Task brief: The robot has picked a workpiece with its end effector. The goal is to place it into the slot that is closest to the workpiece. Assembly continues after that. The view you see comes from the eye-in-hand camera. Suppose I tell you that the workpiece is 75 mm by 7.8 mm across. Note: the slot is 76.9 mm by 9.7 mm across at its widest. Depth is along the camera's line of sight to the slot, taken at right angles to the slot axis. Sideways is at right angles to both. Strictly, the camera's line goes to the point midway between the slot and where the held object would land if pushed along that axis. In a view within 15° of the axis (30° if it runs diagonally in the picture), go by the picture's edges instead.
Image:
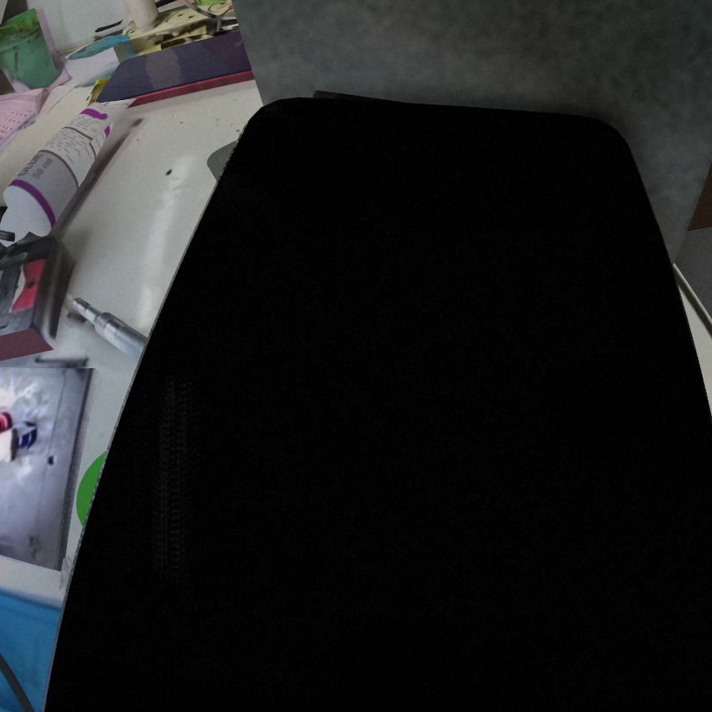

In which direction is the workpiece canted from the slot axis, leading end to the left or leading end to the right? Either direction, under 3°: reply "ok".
Left

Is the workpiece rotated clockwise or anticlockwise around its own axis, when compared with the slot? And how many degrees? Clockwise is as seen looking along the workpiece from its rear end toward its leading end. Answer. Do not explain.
8° clockwise

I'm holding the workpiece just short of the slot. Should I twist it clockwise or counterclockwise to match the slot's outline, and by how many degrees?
Counterclockwise, 8 degrees.

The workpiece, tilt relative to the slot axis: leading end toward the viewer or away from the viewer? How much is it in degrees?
8° away

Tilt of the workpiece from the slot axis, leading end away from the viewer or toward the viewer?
Away

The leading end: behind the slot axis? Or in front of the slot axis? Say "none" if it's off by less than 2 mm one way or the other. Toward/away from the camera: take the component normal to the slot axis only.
In front

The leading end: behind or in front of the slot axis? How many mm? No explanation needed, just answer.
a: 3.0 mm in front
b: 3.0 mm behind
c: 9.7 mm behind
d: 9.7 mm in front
d
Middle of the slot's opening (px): (455, 127)
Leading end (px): (439, 116)
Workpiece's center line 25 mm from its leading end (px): (435, 206)
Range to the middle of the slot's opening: 11.7 cm
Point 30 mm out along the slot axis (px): (403, 218)
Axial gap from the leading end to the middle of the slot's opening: 10.6 mm
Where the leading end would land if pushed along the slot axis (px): (457, 89)
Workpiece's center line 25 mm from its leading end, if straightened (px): (387, 200)
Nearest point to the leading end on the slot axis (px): (439, 155)
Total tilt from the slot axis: 19°
